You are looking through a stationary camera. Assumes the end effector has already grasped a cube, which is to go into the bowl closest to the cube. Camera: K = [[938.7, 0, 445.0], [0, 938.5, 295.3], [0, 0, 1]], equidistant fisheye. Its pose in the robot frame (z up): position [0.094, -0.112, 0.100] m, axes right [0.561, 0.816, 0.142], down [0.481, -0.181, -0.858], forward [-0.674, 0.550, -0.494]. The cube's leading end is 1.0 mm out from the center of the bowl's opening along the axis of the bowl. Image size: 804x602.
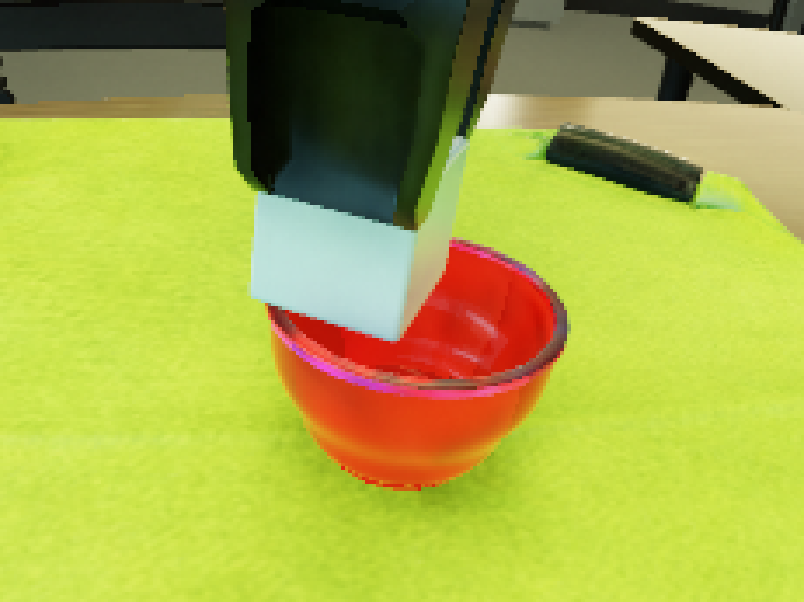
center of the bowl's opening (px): [419, 297]
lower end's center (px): [350, 286]
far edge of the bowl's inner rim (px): [422, 235]
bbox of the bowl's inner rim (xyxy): [280, 234, 554, 377]
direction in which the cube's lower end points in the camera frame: [-0.17, 0.85, 0.50]
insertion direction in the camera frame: [-0.14, 0.86, 0.49]
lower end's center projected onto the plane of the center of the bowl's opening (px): [350, 292]
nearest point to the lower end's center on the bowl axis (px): [419, 291]
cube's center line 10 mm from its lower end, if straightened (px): [357, 227]
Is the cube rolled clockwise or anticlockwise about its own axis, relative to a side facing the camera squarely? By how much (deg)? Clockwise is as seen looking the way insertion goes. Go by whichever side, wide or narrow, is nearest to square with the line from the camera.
17° clockwise
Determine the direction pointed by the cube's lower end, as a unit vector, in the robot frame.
[-0.02, -0.02, -1.00]
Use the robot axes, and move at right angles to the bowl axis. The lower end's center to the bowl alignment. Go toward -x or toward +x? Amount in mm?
5.1 mm +x
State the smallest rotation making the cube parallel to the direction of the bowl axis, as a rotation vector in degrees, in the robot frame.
[1, -1, 0]
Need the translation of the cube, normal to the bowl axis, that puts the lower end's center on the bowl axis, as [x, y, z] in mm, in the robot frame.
[5.1, 9.3, 0.0]
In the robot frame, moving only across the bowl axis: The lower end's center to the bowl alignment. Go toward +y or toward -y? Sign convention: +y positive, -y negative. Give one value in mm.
9.3
